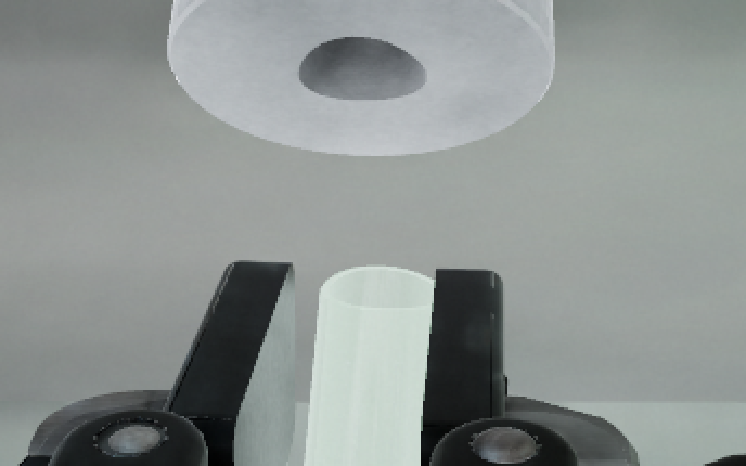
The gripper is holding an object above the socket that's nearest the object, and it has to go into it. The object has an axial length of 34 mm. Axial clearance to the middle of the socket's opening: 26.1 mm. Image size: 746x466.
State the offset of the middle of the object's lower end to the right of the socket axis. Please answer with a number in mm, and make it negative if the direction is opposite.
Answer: 4.0

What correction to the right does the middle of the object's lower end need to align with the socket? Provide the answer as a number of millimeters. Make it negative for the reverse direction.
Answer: -4.0

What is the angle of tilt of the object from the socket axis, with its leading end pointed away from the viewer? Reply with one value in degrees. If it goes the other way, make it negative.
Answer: -1

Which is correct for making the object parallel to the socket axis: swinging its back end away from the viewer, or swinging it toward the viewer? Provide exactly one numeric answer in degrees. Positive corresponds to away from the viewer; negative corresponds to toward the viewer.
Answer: -1

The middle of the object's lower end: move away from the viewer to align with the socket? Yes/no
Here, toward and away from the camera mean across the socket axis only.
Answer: no

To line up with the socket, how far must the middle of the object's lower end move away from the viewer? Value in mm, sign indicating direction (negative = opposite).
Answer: -5.3

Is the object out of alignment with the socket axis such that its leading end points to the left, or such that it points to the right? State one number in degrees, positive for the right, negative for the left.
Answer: 1

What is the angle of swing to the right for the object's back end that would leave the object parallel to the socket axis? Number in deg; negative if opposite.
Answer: 1

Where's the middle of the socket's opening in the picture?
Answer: (361, 71)

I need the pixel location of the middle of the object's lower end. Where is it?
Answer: (384, 290)

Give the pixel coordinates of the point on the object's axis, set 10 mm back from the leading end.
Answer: (378, 376)

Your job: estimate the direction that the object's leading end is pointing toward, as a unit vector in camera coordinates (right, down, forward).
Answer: [0.04, -0.83, 0.55]

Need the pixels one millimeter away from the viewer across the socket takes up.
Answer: 4.0

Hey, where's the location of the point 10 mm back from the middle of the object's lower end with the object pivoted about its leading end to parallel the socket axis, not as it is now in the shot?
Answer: (380, 375)

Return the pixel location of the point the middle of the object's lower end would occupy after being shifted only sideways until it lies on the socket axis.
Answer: (350, 271)

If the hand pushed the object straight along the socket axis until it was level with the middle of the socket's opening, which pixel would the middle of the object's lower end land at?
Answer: (392, 93)
